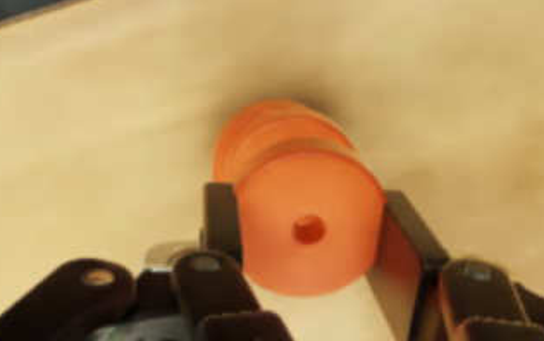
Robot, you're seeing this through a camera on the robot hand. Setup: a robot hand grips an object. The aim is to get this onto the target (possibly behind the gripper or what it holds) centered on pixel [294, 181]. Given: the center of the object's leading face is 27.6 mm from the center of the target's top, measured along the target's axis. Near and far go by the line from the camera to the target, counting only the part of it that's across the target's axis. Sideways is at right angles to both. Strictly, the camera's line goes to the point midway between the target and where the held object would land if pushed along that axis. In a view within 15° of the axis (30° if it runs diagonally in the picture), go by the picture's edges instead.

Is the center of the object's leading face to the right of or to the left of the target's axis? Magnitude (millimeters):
0.6 mm left
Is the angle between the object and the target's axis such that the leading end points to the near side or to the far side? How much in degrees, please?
1 deg to the near side
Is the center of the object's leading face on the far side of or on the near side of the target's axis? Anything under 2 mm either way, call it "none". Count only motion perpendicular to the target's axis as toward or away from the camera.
near side
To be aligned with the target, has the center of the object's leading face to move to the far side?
yes
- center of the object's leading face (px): [301, 209]
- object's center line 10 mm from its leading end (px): [307, 228]
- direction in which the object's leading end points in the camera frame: [0.00, -0.39, 0.92]
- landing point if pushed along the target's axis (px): [286, 168]
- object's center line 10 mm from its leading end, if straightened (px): [307, 227]
